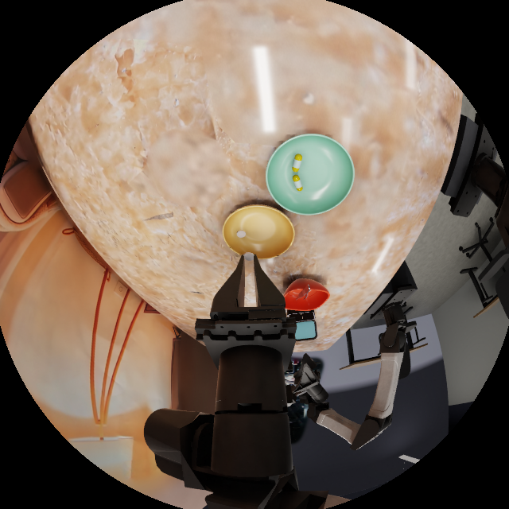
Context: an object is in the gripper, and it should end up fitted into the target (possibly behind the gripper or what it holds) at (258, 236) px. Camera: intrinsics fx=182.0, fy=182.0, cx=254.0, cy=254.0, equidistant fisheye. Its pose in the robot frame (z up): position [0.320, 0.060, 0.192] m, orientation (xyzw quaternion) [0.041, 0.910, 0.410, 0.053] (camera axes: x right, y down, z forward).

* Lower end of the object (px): (249, 254)
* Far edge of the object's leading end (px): (248, 258)
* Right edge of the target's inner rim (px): (292, 239)
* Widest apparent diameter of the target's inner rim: 70 px
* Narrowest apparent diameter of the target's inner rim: 51 px
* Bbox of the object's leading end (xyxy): [243, 251, 254, 258]
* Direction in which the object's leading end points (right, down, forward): [0.08, -0.77, 0.63]
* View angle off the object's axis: 51 degrees
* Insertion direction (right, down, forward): [0.06, -0.75, 0.66]
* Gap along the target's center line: 43.7 mm
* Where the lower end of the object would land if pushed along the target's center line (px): (251, 229)

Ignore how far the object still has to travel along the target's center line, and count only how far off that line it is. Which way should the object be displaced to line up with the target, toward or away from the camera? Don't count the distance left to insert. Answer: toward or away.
away

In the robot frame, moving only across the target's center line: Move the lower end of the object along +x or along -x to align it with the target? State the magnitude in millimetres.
-x, 7.0 mm

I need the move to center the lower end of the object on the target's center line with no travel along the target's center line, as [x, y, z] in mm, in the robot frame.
[-7.0, 12.2, 0.0]

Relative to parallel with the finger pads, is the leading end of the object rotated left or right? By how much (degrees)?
Can't tell exactly from this view: probably between 3 degrees left and 53 degrees right. A closer look or another angle would help.

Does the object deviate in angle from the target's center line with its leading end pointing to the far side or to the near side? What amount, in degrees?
Unclear from this view: probably between 7 degrees to the near side and 29 degrees to the far side. A closer look or another angle would help.

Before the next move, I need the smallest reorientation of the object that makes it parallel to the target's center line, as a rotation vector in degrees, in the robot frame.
[2, -1, 0]

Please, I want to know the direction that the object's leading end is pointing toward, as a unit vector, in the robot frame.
[-0.02, -0.04, -1.00]

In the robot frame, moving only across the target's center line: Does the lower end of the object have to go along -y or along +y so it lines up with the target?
+y

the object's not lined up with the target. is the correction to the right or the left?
to the right

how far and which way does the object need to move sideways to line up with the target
9.1 mm right
